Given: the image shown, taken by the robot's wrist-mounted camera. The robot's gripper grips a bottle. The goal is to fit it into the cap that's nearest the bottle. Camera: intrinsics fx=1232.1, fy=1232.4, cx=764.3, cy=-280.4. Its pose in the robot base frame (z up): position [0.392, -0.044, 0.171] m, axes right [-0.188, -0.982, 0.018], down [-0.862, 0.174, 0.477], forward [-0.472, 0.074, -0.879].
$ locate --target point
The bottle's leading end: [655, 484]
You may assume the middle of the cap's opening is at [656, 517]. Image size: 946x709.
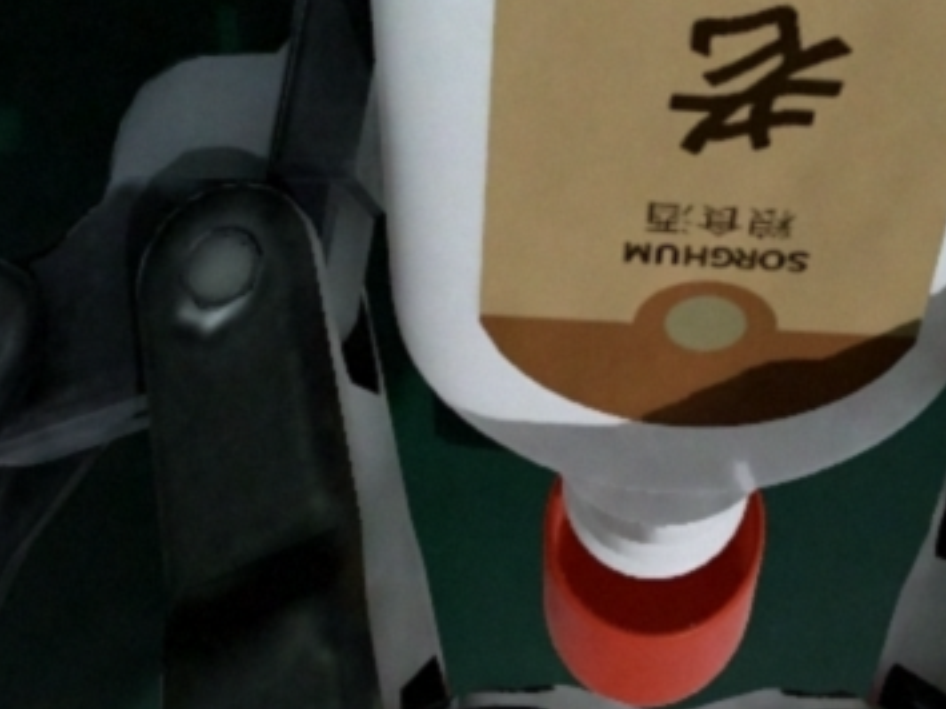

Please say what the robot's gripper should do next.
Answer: Shift the bottle 0.0005 m right and 0.0024 m towards the camera. Then push it straight in.
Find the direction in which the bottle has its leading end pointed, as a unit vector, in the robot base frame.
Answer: [-0.96, 0.29, -0.03]
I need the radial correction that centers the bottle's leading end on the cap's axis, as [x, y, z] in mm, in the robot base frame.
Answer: [-0.1, -0.4, 2.4]
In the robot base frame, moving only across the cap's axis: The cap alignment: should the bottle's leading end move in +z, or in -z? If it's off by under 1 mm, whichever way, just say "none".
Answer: +z
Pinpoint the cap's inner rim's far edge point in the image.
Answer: [667, 418]
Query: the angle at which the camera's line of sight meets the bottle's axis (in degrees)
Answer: 27.9
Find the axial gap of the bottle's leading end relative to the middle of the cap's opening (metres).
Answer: 0.0032
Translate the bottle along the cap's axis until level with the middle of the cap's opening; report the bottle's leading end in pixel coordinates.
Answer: [654, 498]
